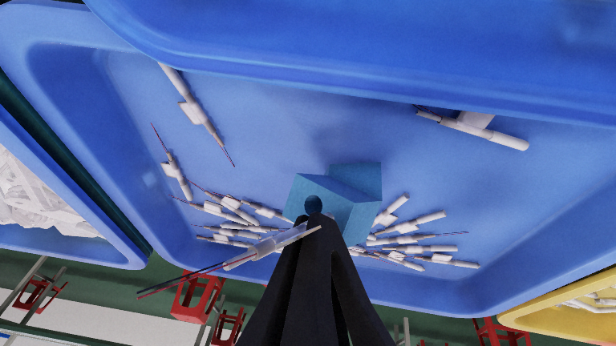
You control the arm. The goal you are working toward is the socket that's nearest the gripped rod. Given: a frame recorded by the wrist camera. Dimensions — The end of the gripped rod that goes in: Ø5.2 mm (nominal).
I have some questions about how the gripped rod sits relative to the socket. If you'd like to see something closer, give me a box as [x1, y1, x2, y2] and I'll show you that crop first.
[270, 150, 400, 280]
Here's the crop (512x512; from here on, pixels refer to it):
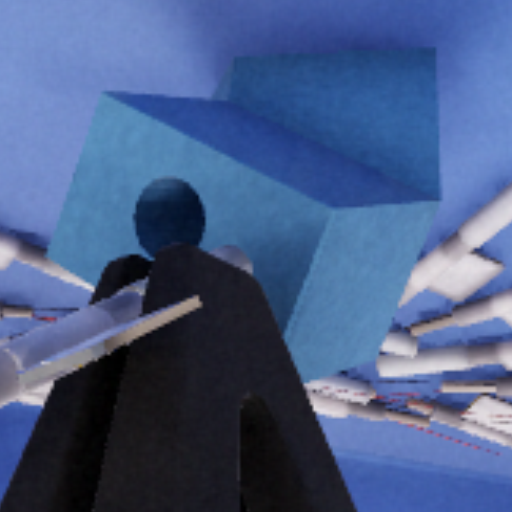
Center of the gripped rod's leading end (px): (232, 267)
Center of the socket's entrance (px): (168, 220)
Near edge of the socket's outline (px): (205, 215)
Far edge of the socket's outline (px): (133, 224)
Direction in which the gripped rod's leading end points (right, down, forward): [0.53, -0.07, 0.85]
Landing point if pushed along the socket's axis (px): (273, 261)
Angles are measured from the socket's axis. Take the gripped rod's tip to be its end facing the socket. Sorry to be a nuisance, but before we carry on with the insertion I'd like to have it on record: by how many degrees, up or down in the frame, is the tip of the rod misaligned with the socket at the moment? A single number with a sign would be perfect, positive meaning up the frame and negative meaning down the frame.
+8°
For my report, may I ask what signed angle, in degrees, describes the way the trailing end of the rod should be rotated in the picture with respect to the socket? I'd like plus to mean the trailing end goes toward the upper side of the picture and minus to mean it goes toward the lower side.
+8°
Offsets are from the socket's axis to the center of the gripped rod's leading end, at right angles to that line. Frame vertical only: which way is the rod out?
Toward the bottom
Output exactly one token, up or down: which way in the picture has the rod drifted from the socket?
down
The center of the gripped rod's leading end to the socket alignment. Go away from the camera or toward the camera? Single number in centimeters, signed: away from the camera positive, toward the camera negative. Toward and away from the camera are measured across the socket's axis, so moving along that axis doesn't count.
1.43
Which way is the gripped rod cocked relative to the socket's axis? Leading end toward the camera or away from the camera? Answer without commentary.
Away
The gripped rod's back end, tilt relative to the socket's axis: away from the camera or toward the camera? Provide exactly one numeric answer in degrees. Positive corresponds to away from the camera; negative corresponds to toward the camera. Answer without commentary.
-3
